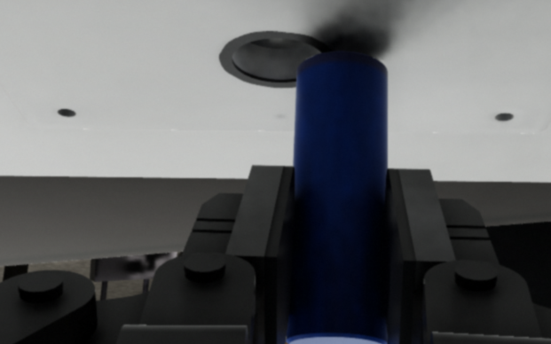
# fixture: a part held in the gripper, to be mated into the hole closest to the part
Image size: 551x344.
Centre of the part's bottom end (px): (342, 70)
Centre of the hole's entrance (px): (278, 61)
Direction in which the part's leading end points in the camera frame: [0.04, -0.93, 0.36]
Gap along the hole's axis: 4 mm
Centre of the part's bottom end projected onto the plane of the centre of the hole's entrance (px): (342, 51)
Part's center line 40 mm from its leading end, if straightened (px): (340, 290)
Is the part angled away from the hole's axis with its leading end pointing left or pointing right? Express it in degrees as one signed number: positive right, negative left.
0.7
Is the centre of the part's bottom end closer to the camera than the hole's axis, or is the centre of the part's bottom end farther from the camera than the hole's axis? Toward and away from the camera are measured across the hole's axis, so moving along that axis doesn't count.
Closer
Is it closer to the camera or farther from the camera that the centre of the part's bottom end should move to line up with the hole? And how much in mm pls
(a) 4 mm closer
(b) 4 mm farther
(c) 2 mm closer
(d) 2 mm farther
b
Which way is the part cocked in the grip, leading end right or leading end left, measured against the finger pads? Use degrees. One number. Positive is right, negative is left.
-0.1
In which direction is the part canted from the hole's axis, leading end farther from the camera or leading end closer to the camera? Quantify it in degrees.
Closer, 1.1°
